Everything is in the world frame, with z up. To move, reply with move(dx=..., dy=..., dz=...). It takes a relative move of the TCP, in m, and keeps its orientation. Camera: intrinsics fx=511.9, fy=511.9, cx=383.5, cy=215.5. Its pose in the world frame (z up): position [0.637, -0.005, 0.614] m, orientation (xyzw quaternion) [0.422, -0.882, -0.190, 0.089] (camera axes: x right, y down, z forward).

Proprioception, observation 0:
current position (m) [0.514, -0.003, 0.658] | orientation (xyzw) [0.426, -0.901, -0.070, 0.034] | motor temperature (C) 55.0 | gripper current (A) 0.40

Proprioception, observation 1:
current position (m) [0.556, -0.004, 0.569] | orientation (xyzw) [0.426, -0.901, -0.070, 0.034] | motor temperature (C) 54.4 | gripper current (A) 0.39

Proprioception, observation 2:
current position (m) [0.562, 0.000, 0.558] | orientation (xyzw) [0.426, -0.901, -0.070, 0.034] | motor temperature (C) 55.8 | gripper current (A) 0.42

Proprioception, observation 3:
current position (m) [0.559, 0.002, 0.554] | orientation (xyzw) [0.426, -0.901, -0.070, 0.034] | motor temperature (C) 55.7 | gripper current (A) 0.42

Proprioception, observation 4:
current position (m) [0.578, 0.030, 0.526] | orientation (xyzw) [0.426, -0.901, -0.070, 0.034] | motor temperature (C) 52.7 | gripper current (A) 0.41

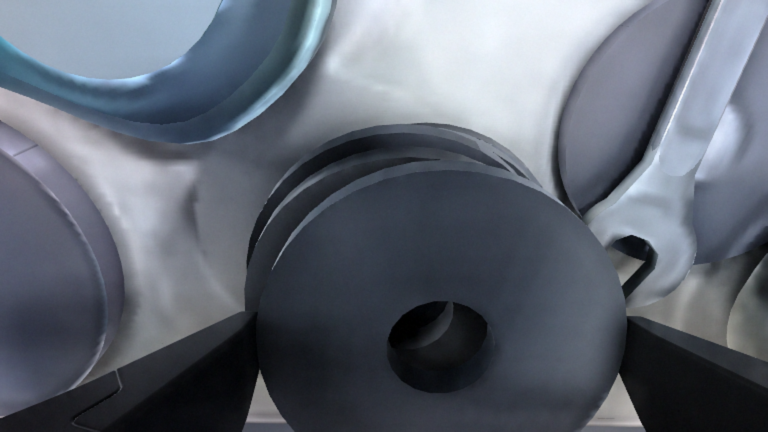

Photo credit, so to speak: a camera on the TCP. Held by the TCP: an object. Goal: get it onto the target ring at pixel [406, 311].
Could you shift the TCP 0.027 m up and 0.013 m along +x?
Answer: move(dx=0.013, dy=0.000, dz=0.027)
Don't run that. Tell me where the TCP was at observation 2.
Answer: [0.562, 0.000, 0.558]
